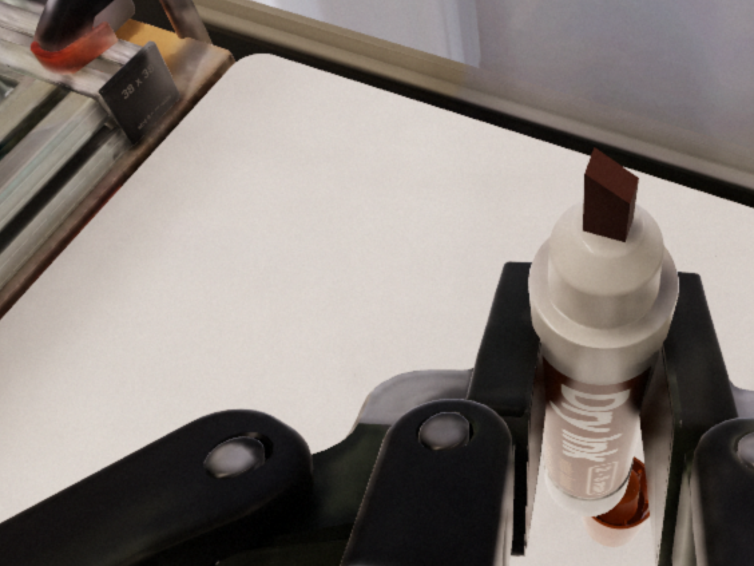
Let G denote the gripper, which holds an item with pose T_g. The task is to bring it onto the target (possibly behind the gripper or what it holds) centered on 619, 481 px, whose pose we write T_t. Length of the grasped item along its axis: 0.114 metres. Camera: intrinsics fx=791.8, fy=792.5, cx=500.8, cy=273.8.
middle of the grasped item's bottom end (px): (586, 474)
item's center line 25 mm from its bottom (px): (589, 442)
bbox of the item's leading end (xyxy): [544, 433, 627, 517]
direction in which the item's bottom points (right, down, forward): [0.07, 0.46, 0.88]
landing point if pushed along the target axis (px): (584, 485)
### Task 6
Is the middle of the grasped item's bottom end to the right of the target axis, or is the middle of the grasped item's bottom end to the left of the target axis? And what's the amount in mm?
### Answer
7 mm left
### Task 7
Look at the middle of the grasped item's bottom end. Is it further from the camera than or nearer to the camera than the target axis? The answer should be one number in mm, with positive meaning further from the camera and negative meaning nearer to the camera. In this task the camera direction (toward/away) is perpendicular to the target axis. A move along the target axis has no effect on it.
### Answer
-3
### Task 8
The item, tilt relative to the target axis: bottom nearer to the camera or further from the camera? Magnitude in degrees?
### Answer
5 degrees further
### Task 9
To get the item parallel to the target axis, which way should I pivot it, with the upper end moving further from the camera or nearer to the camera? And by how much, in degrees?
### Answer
5 degrees further
